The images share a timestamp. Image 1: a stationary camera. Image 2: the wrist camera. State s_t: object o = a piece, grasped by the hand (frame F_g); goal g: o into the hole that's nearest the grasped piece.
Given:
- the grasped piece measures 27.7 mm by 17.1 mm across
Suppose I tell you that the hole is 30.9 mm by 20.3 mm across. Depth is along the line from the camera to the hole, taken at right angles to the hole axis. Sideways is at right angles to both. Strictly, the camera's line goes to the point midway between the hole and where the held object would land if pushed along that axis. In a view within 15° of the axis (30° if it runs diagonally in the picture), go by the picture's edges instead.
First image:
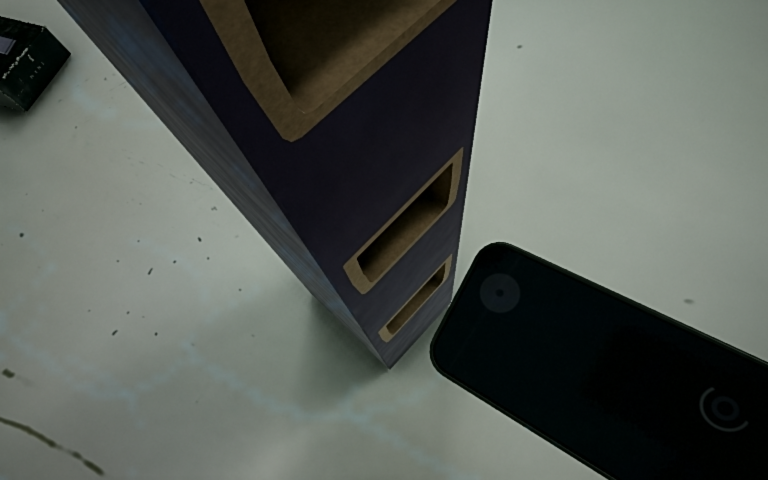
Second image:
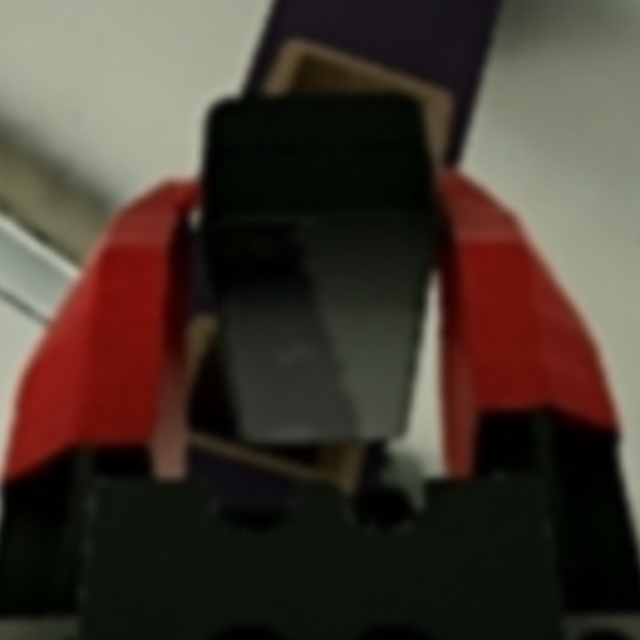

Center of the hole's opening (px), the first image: (408, 227)
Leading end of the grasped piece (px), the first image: (461, 300)
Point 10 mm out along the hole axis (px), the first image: (440, 253)
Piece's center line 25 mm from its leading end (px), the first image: (581, 365)
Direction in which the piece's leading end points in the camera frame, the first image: [-0.81, -0.42, 0.40]
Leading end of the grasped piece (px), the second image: (321, 396)
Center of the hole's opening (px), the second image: (270, 400)
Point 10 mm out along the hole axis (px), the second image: (280, 379)
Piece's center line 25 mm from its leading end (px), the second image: (320, 345)
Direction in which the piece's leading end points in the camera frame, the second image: [-0.01, 0.34, 0.94]
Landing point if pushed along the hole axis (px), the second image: (297, 441)
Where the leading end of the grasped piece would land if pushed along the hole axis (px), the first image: (386, 237)
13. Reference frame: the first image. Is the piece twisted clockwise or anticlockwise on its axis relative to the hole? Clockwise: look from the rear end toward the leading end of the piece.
Anticlockwise
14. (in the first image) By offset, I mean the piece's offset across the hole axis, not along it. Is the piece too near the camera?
Yes
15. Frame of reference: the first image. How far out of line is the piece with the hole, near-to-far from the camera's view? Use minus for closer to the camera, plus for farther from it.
-7.6 mm
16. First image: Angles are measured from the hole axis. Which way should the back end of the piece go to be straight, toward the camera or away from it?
Away from the camera, by 4°.
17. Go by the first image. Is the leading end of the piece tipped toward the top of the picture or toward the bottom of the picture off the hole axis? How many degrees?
Down, 12°
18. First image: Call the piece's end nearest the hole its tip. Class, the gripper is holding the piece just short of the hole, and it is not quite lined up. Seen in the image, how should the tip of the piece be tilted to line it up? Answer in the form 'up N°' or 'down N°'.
up 12°
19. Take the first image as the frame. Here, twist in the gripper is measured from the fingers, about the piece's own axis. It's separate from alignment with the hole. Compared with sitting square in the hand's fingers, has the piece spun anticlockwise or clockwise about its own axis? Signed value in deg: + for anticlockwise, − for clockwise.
1
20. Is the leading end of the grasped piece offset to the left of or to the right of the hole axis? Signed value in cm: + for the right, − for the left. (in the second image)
0.76
